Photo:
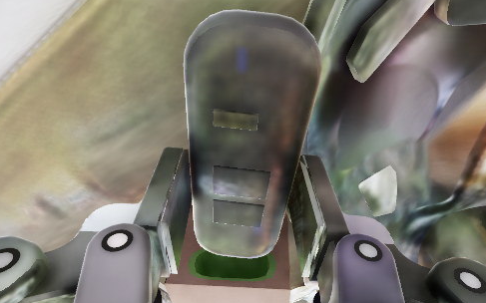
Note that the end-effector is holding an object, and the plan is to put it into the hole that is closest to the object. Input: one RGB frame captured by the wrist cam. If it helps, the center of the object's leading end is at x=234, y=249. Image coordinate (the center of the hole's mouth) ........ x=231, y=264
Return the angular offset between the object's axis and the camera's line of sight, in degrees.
35°

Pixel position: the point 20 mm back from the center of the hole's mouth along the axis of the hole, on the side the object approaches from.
x=228, y=239

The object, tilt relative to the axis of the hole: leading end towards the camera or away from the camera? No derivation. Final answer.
Away

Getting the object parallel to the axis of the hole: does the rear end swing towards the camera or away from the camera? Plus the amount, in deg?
Away, 2°

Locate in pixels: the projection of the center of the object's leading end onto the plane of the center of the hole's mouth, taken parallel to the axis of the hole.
x=236, y=268

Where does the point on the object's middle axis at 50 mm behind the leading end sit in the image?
x=242, y=162

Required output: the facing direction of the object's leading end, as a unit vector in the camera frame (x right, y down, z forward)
[-0.08, 0.72, 0.69]

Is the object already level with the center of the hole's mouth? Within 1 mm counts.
No

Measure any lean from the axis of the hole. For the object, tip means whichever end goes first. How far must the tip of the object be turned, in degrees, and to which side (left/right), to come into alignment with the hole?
7 degrees, right

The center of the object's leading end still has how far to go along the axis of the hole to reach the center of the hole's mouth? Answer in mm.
15.2 mm

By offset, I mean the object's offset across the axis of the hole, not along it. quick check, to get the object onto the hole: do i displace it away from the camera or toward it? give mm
away from the camera, 2.6 mm

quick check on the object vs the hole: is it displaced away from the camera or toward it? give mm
toward the camera, 2.6 mm
